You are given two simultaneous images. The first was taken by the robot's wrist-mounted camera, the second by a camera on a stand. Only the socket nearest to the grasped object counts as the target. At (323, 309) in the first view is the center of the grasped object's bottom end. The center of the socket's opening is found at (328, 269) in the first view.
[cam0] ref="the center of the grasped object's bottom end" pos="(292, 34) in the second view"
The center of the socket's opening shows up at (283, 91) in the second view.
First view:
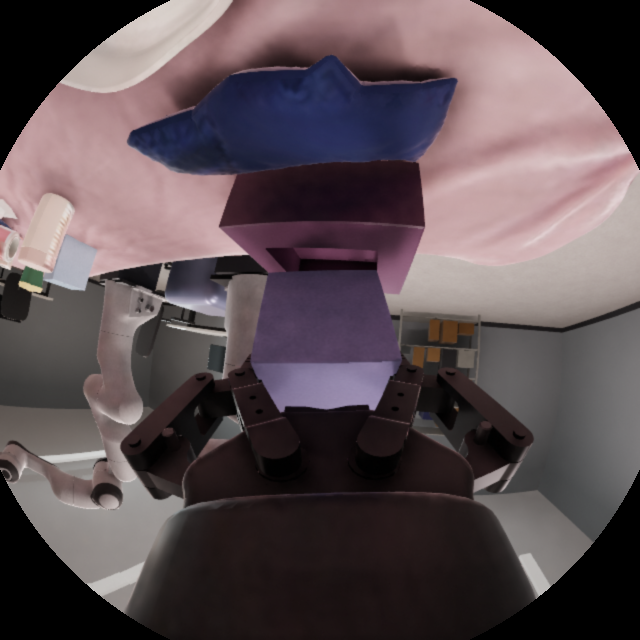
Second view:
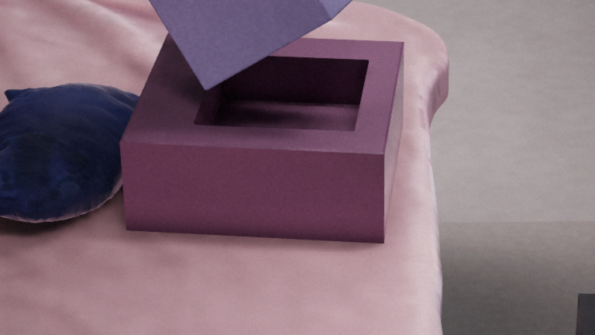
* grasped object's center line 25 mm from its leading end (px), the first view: (324, 335)
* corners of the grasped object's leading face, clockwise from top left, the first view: (268, 271), (376, 268), (366, 338), (282, 340)
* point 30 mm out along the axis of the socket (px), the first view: (323, 308)
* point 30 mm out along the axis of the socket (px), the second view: (282, 32)
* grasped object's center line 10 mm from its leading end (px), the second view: (281, 15)
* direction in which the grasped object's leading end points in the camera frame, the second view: [0.52, 0.84, 0.14]
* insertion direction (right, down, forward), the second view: [0.02, 0.87, 0.49]
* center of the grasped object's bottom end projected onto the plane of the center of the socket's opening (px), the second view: (293, 92)
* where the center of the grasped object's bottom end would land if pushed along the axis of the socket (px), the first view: (328, 272)
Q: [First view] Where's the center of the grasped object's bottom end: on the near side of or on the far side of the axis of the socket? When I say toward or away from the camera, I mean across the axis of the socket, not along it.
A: far side
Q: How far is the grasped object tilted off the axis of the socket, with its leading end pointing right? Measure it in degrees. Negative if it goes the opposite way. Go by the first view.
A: -6
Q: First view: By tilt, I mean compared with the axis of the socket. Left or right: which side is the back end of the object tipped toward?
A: Right
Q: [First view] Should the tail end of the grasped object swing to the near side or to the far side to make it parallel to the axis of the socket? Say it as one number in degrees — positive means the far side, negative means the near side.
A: +35
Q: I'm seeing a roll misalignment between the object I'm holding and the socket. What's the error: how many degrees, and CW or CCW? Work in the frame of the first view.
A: 8° CW
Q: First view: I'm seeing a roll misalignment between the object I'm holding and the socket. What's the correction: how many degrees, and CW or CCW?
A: 8° CCW
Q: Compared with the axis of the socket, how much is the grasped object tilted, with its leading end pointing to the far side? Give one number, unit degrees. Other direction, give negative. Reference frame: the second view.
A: -20
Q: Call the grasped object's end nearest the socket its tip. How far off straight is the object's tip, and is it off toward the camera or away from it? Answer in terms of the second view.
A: 20°, toward the camera
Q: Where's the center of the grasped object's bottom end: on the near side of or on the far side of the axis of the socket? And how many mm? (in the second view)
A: near side, 1.3 mm
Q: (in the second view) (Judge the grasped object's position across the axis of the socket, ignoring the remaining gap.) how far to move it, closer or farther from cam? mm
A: farther, 1.3 mm
